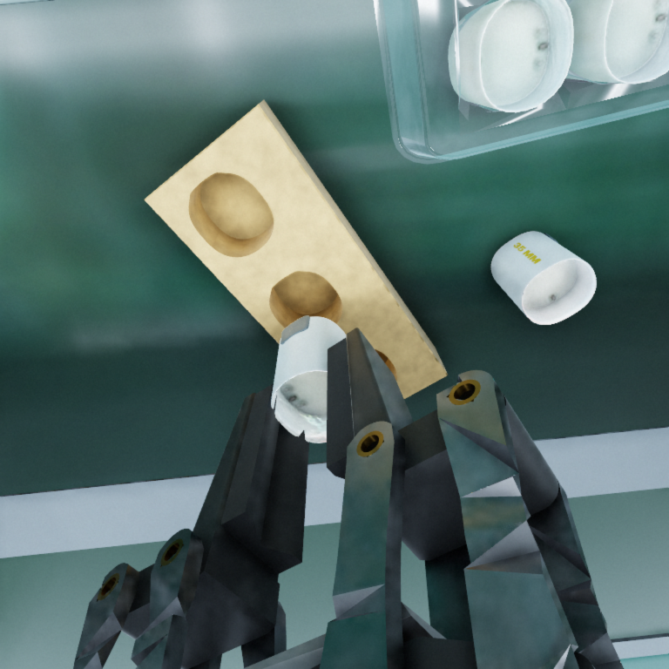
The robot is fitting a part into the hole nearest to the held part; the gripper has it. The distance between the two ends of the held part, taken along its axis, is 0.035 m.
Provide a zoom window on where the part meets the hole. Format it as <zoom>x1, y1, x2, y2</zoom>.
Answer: <zoom>190, 220, 400, 430</zoom>
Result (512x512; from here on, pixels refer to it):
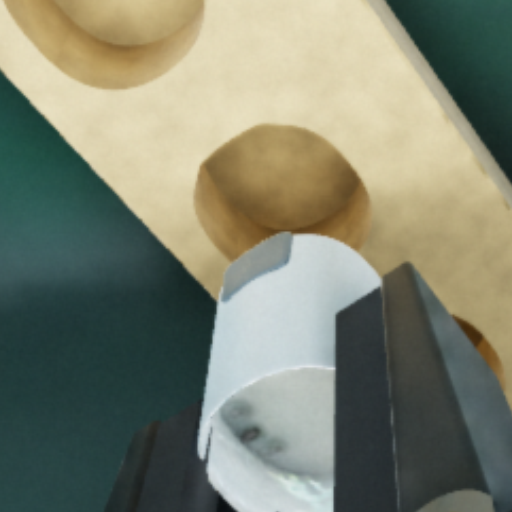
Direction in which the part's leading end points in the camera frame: [-0.05, -0.52, 0.86]
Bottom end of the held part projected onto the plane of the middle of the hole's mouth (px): (305, 241)
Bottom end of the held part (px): (308, 310)
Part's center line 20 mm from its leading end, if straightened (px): (312, 387)
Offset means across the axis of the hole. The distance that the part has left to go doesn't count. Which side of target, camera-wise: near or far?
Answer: Far.
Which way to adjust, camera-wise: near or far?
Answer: Near.
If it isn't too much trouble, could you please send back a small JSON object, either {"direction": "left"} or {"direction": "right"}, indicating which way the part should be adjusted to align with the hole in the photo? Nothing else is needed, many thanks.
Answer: {"direction": "left"}
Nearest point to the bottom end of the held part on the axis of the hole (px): (284, 273)
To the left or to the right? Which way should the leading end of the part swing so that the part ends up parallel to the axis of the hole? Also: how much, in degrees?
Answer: 1° left
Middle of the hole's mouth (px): (283, 207)
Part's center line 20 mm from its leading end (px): (309, 386)
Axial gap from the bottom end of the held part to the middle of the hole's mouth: 22 mm
